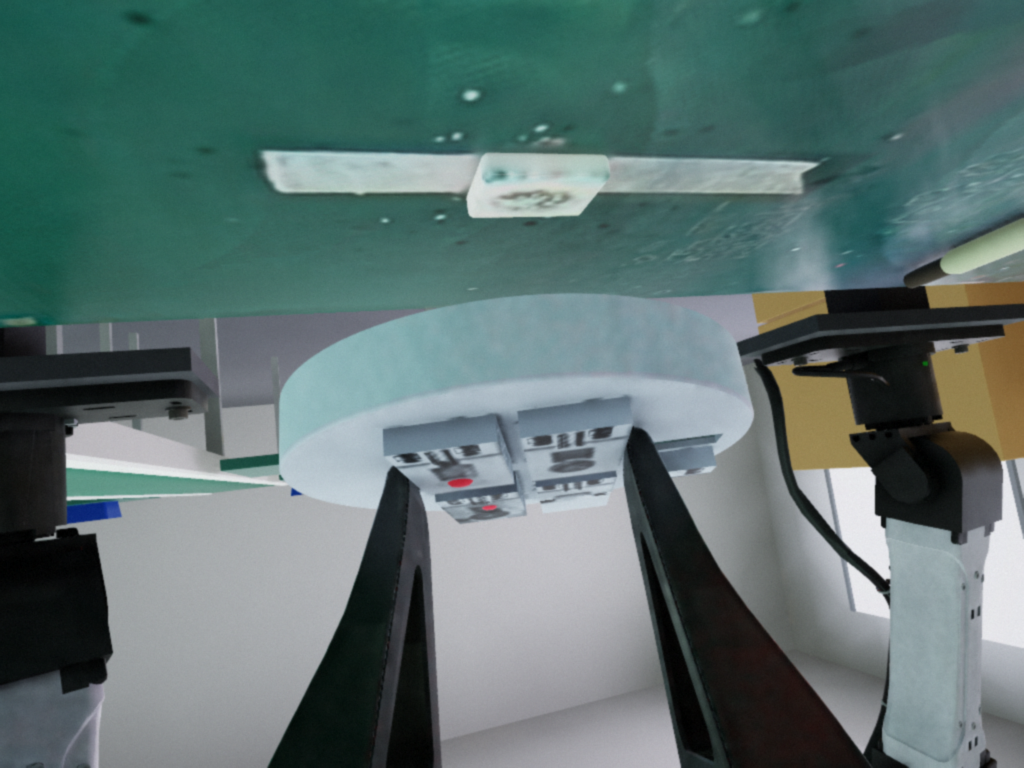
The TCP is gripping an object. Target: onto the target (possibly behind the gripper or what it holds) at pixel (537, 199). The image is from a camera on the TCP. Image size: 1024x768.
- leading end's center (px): (516, 404)
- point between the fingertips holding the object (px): (518, 457)
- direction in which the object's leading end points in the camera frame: [-0.11, -0.93, 0.36]
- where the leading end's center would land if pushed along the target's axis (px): (493, 219)
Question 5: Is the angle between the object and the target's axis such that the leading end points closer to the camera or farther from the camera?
farther
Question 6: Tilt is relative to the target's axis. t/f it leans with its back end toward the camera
true
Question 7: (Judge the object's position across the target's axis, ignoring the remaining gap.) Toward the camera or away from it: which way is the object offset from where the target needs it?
Away
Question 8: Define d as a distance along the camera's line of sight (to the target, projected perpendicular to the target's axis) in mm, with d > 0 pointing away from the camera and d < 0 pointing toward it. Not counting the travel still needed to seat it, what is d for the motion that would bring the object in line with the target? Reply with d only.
-8.1
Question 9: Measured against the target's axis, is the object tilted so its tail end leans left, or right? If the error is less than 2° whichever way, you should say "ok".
ok
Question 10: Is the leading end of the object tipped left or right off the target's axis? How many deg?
0°
